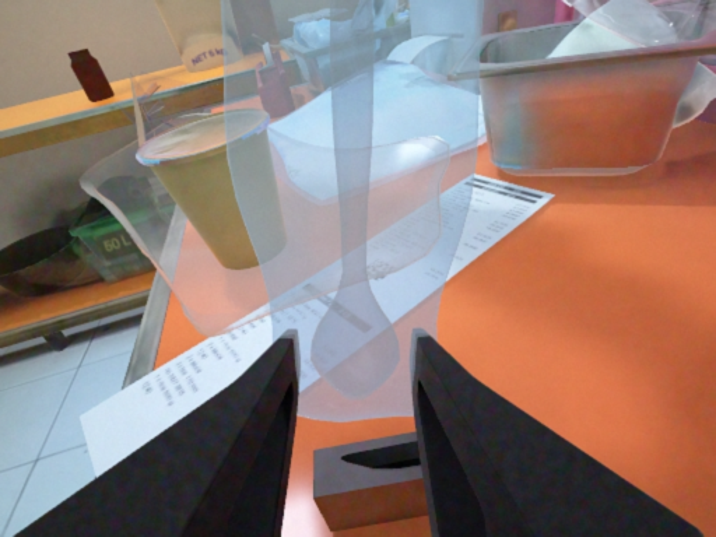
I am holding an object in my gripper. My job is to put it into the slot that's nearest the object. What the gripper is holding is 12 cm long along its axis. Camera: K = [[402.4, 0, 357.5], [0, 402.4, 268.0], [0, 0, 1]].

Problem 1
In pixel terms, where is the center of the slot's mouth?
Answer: (410,453)
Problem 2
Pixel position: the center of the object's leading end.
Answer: (355,415)
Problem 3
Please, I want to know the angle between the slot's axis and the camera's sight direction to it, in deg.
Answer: 29.1°
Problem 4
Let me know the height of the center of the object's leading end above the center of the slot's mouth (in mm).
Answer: 30.1 mm
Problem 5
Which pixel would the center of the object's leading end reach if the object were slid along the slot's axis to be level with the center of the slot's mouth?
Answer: (371,464)
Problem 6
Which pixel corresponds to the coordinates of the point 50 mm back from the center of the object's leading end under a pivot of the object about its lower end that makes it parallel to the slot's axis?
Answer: (317,293)
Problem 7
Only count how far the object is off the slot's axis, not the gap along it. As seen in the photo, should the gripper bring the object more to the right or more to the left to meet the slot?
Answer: It should bring it more to the right.
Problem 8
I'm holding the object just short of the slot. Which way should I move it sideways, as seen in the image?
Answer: Right.
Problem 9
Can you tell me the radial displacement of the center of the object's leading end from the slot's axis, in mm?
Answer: 14.3 mm
